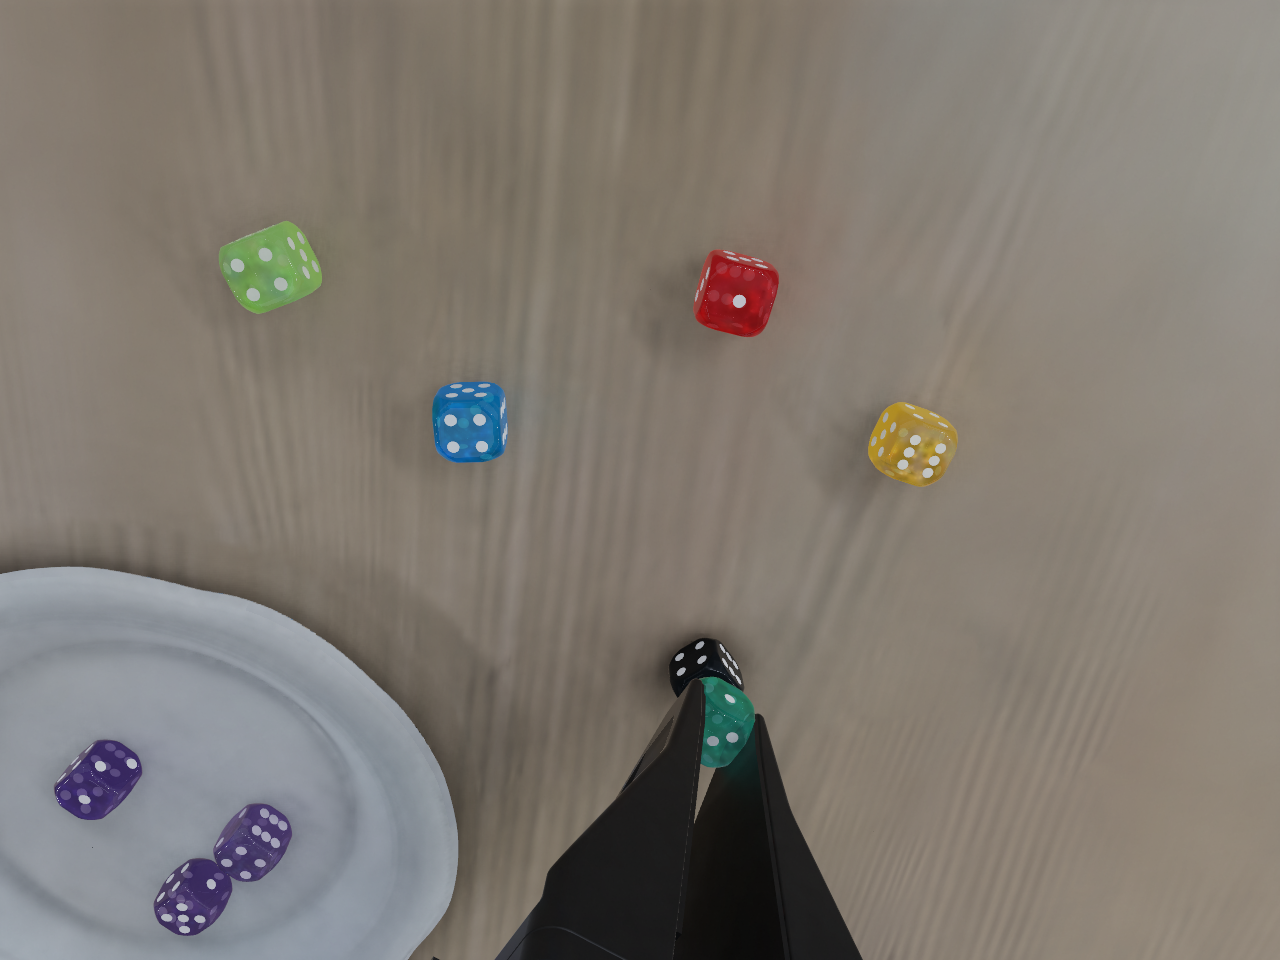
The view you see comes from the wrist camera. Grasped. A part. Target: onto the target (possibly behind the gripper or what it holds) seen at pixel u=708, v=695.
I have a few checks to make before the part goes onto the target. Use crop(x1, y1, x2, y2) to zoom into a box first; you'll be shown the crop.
crop(580, 580, 800, 800)
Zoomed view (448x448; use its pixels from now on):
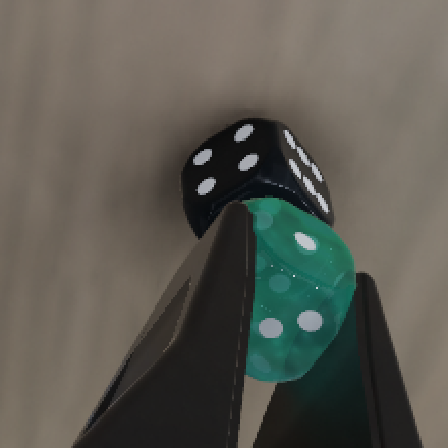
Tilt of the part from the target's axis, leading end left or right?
Right
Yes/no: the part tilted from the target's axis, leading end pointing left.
No
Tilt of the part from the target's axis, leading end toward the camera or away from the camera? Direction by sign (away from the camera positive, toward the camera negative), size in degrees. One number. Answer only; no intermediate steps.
5
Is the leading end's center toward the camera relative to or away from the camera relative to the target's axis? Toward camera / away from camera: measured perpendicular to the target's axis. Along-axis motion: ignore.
Toward
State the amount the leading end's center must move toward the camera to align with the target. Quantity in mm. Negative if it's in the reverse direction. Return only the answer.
-5
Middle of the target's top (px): (262, 235)
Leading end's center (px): (270, 251)
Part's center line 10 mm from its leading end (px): (270, 305)
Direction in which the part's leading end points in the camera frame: [0.07, -0.34, 0.94]
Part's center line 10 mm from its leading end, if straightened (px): (279, 311)
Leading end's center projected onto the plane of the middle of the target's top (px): (262, 199)
